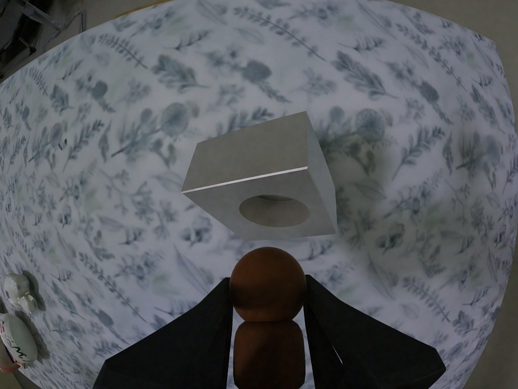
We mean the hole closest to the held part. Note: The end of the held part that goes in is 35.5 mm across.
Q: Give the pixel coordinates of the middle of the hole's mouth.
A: (274, 213)

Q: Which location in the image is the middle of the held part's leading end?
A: (266, 248)

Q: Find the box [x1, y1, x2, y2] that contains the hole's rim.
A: [239, 194, 309, 227]

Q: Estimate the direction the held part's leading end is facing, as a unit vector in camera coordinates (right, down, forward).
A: [-0.01, -0.87, 0.49]

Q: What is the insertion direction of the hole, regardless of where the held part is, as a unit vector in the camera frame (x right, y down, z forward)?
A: [0.11, -0.85, 0.51]

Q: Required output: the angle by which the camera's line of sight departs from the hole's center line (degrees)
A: 63.5 degrees

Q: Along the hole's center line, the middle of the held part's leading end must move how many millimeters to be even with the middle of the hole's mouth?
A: 18.5 mm

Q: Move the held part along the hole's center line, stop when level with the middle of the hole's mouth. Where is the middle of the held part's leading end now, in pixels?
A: (270, 214)

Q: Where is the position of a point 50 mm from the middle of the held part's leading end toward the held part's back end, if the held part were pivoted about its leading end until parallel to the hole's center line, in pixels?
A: (255, 352)

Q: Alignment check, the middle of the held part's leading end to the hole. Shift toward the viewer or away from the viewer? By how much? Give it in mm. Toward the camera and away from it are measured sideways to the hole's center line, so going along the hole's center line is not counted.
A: toward, 1.6 mm
